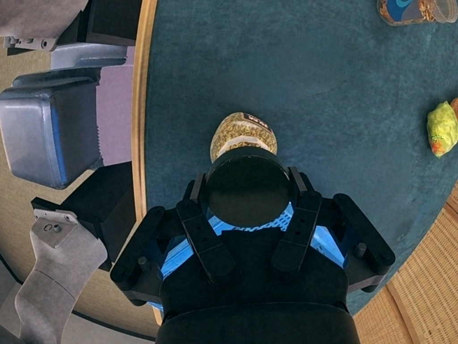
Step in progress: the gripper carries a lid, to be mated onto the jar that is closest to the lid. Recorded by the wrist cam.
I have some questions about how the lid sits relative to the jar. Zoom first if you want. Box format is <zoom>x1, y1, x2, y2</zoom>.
<zoom>170, 80, 330, 240</zoom>
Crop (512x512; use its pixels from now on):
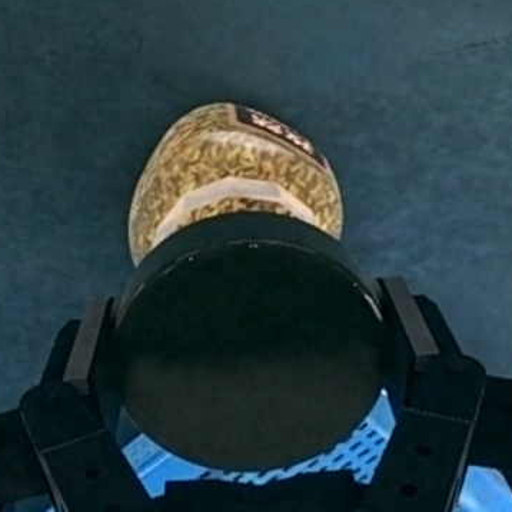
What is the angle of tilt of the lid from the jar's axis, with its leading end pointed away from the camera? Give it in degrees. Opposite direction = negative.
-1
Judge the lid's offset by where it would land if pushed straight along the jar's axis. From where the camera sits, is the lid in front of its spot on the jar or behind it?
in front
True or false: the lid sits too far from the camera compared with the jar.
False
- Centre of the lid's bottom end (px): x=248, y=330
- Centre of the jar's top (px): x=240, y=279
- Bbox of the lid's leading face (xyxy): [119, 208, 375, 431]
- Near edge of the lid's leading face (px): x=235, y=209
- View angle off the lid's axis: 31°
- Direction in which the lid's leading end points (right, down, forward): [0.04, -0.47, 0.88]
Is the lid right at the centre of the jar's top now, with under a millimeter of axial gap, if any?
No
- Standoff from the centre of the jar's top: 43.9 mm
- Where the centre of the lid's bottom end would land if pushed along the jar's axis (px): x=240, y=257
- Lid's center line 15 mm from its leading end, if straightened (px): x=251, y=364
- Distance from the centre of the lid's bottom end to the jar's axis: 7.5 mm
